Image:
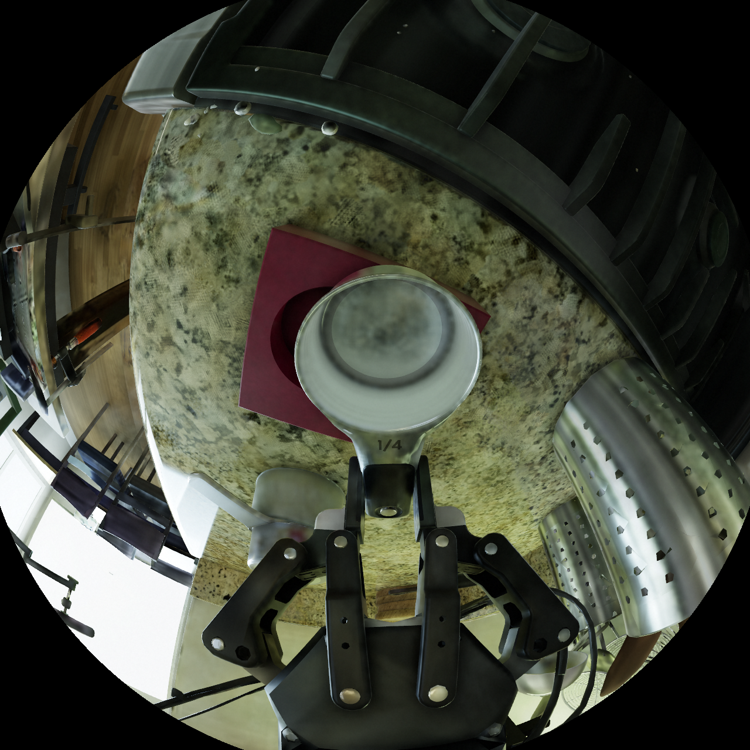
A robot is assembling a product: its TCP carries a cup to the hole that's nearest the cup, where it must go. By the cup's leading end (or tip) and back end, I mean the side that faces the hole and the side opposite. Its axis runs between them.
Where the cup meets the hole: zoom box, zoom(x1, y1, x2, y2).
zoom(210, 130, 630, 550)
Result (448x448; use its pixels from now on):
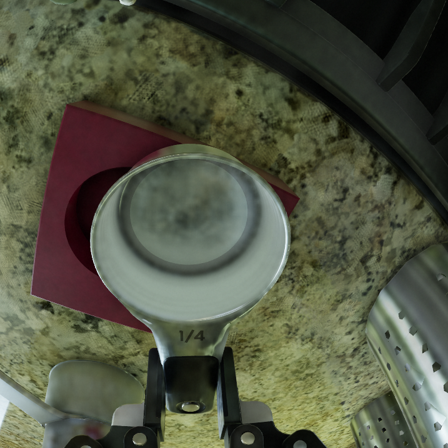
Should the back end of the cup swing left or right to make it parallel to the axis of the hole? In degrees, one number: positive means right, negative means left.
1
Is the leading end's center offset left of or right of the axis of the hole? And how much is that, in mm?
right, 22.6 mm
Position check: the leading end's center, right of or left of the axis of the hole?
right
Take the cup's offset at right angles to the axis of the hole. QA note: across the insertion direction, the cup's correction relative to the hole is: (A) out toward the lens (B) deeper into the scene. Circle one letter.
B
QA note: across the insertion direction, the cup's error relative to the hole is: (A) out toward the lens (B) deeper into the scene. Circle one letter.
A
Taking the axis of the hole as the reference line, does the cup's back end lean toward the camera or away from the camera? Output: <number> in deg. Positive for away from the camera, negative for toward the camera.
1
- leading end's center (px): (189, 215)
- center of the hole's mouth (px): (128, 232)
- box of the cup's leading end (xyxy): [116, 143, 260, 274]
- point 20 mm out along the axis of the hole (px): (121, 258)
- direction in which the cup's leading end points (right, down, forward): [0.01, -0.58, 0.82]
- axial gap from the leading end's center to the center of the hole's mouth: 11.6 mm
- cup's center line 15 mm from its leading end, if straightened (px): (191, 235)
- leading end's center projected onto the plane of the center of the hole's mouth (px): (187, 203)
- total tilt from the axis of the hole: 1 degree
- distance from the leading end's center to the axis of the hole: 27.9 mm
